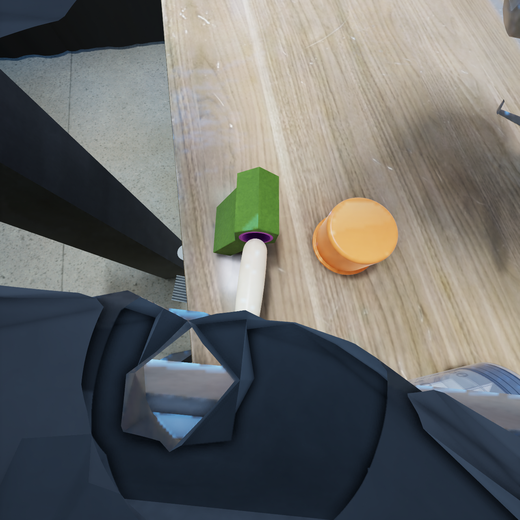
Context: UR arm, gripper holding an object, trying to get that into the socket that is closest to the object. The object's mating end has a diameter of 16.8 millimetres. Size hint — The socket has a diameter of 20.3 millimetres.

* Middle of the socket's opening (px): (255,238)
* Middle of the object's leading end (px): (256,240)
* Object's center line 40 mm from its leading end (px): (249,295)
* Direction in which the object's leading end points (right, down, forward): [0.09, -0.88, 0.47]
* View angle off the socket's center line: 70 degrees
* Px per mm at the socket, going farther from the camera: 0.5
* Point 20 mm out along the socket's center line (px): (255,266)
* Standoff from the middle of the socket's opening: 1.9 mm
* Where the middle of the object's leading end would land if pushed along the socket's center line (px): (256,238)
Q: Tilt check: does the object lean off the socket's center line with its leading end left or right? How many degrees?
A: Right, 5 degrees
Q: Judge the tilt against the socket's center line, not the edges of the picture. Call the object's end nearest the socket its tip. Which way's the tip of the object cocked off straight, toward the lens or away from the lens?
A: Away
